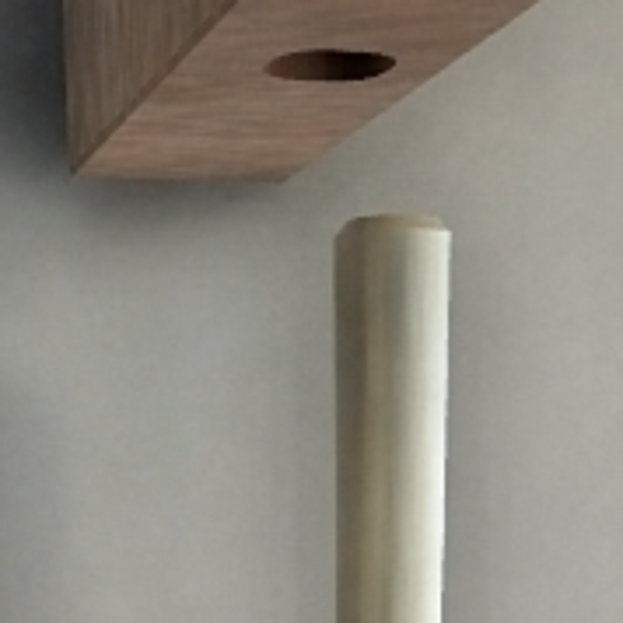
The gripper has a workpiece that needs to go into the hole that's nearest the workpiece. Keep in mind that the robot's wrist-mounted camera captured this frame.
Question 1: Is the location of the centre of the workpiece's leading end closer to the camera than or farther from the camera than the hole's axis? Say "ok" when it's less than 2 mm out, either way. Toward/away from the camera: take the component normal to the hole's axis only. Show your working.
Leading end at (391, 219), hole at (329, 66)
Gap along the axis ≈ 7.5 mm
Pushed straight in, it lands at (391, 79)
Its miss has a component of 14.9 px farther from the camera
Scale that way ≈ 4.08 px/mm
Offset = 14.9 / 4.08 = 3.7 mm
So: farther

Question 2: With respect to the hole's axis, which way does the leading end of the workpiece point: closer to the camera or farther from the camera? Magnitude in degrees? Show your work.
If it were straight, the workpiece would be seen about 81° from end-on
It's seen about 85° from end-on
Its tail end leans 85 - 81 = 4° farther from the camera, so its leading end points closer to the camera
So: closer, 4°

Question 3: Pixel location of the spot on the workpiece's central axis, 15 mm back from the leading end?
(390, 485)
